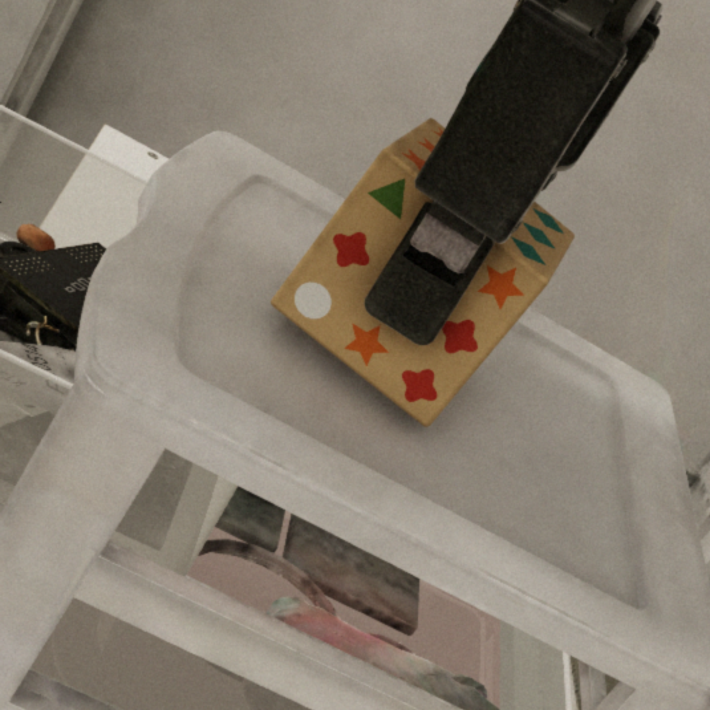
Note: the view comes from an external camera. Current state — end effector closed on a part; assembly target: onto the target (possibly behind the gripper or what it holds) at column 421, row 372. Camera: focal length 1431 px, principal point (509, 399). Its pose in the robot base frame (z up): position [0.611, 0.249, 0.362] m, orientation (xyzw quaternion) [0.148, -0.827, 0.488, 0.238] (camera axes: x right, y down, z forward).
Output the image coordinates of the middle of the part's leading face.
(373, 338)

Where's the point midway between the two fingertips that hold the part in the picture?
(412, 308)

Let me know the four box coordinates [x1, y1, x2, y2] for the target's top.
[143, 165, 646, 619]

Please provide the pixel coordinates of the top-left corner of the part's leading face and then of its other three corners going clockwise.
(267, 304), (326, 256), (466, 368), (426, 430)

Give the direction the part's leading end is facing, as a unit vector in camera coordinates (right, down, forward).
[-0.60, 0.71, 0.36]

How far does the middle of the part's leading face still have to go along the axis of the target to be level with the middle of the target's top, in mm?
3.8 mm

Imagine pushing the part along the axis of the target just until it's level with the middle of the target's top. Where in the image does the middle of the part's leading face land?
(367, 347)

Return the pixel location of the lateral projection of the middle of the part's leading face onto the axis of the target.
(428, 362)

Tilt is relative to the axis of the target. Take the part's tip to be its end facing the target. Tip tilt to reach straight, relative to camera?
2° away from the camera.

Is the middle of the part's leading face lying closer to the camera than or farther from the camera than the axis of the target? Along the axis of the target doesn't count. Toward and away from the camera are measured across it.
closer

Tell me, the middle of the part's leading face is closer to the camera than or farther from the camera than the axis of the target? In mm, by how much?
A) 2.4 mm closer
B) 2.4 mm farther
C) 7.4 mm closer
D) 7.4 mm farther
C

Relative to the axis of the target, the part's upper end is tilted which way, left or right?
right

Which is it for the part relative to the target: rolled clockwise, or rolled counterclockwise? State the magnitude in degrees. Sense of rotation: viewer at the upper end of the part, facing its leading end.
clockwise, 14°

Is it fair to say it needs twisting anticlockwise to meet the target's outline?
Yes

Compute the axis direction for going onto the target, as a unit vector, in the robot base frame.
[0.00, 0.00, -1.00]

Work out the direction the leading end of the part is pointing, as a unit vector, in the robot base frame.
[0.08, 0.03, -1.00]

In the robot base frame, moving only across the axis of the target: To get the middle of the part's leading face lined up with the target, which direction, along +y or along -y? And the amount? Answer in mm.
-y, 4.0 mm
